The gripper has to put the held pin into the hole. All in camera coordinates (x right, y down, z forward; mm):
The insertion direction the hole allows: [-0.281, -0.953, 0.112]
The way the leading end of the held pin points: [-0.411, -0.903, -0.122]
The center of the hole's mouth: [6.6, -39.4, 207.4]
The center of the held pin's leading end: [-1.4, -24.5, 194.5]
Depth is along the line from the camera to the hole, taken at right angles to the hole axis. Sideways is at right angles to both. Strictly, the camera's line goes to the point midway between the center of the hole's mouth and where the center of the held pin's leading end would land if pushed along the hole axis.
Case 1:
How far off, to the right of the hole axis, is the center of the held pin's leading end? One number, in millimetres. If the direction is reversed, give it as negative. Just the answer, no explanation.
-11
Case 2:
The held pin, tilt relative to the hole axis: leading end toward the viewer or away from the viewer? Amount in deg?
toward, 14°
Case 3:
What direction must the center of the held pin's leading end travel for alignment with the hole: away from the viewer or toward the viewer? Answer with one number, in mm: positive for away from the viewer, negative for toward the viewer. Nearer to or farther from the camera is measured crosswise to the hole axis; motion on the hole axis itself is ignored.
12
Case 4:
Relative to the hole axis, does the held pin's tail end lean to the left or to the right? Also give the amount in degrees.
right, 7°
